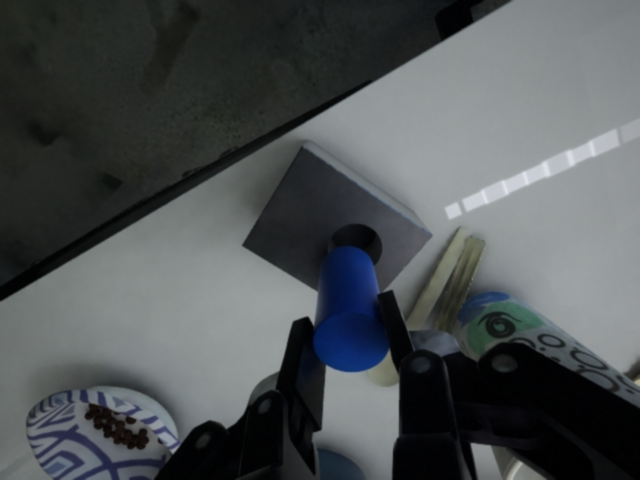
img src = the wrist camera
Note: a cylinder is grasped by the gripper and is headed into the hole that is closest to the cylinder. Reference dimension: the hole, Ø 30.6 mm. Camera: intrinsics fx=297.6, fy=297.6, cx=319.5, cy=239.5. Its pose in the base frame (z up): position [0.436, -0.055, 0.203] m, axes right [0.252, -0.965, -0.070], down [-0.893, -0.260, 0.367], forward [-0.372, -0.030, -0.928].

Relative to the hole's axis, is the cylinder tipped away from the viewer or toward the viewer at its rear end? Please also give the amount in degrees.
1 degree away
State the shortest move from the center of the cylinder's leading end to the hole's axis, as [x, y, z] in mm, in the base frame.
[11.7, -1.2, 0.0]
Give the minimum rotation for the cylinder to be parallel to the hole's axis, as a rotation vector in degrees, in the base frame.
[-1, 1, 0]
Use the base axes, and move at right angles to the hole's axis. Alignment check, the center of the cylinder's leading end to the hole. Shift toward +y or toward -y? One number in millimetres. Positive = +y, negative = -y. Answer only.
-1.2
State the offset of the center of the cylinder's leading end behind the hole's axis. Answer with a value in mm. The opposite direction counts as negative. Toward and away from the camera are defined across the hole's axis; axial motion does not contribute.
10.6
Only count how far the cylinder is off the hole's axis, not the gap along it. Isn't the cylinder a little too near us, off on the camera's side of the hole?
No
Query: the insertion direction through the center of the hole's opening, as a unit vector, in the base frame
[0.00, 0.00, -1.00]
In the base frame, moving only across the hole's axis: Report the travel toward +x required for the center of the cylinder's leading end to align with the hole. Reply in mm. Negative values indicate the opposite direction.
11.7
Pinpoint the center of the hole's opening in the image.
(354, 249)
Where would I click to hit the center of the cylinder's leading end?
(347, 269)
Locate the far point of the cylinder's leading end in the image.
(348, 292)
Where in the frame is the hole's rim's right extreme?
(382, 247)
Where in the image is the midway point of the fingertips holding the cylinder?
(350, 322)
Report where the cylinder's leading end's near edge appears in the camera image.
(345, 245)
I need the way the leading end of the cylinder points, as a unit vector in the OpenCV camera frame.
[0.06, -0.39, 0.92]
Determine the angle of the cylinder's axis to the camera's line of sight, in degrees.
29
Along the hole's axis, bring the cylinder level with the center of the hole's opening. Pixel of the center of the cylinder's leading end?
(346, 266)
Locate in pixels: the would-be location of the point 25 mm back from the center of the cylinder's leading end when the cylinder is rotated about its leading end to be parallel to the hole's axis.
(347, 293)
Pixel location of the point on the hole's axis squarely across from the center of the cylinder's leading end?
(355, 252)
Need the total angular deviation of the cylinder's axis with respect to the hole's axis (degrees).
1
